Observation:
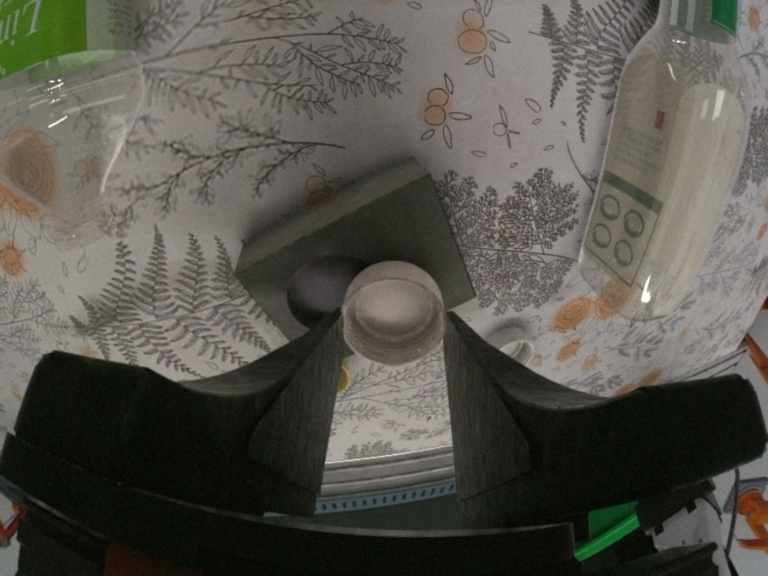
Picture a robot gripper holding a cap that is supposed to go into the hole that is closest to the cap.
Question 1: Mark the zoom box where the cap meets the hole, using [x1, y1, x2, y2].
[200, 70, 530, 400]
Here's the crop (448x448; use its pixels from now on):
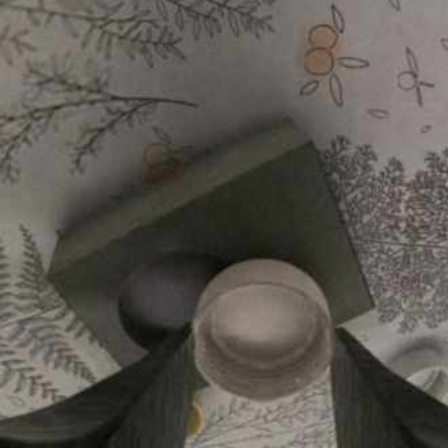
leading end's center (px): (262, 317)
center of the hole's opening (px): (183, 308)
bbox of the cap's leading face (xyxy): [198, 257, 327, 370]
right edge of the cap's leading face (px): (327, 308)
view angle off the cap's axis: 29°
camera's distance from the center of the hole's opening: 15.5 cm
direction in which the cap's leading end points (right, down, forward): [0.04, -0.45, 0.89]
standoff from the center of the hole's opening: 7.4 mm
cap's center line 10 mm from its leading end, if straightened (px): (269, 338)
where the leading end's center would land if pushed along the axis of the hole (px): (258, 303)
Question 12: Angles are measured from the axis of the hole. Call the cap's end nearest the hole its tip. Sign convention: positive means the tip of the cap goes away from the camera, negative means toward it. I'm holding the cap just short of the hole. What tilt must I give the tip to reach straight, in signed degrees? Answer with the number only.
-10
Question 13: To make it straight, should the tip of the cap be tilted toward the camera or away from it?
The tip should be tilted 10° toward the camera.
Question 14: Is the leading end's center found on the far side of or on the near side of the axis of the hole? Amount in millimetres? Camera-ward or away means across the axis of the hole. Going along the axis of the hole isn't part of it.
4.6 mm to the far side
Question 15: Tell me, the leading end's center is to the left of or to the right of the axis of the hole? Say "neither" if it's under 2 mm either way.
right
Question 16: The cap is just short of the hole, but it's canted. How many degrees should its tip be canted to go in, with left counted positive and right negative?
+11°
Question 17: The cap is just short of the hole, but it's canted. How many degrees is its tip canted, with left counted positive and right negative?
-11°
